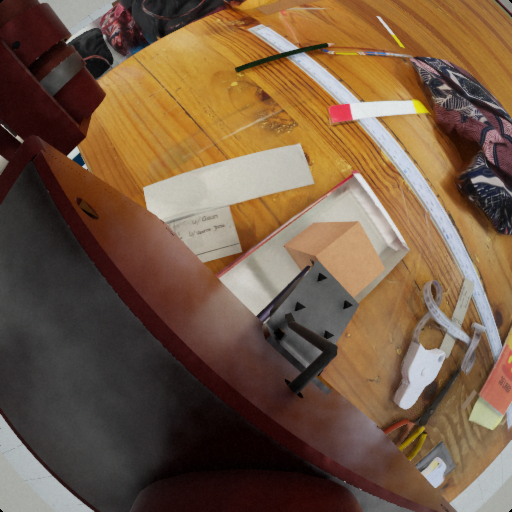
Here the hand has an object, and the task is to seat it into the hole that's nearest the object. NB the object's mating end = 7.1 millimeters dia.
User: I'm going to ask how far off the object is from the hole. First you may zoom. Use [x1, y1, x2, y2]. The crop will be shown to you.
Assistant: [280, 220, 380, 320]
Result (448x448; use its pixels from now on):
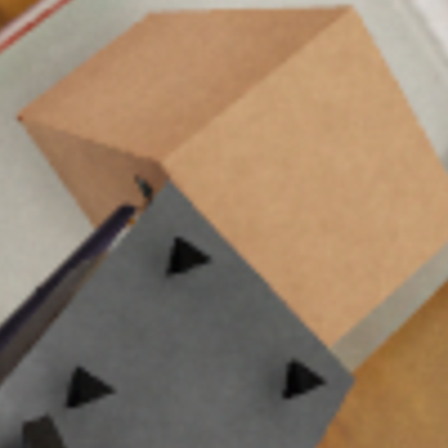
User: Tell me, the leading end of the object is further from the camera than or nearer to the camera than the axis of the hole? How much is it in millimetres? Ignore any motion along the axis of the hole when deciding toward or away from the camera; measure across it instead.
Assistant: Can't tell exactly from this view: probably between 6.0 mm nearer and 9.0 mm further. I'd look again from closer, or from another side.
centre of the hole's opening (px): [156, 202]
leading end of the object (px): [139, 214]
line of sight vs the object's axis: 80°
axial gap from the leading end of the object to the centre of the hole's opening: 3.0 mm
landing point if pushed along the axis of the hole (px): [153, 202]
